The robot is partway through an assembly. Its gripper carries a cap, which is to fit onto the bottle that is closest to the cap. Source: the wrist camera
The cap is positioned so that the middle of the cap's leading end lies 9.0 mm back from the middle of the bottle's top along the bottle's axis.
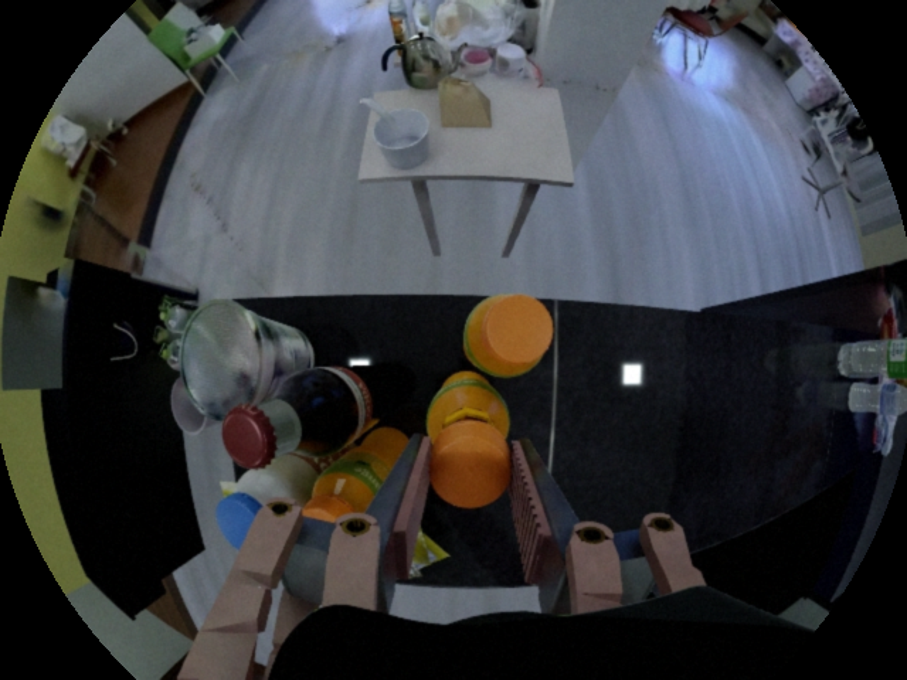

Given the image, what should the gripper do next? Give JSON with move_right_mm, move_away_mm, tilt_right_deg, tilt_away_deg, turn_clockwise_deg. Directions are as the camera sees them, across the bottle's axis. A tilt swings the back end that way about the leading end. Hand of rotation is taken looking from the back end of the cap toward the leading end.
{"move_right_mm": 0.1, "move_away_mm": -4.1, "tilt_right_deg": 1, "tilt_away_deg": -5, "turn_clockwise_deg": 0}
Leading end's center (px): (469, 456)
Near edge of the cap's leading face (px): (467, 420)
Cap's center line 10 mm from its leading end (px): (470, 466)
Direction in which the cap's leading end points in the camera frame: [0.04, -0.04, 1.00]
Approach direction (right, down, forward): [0.03, 0.05, 1.00]
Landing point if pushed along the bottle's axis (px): (469, 450)
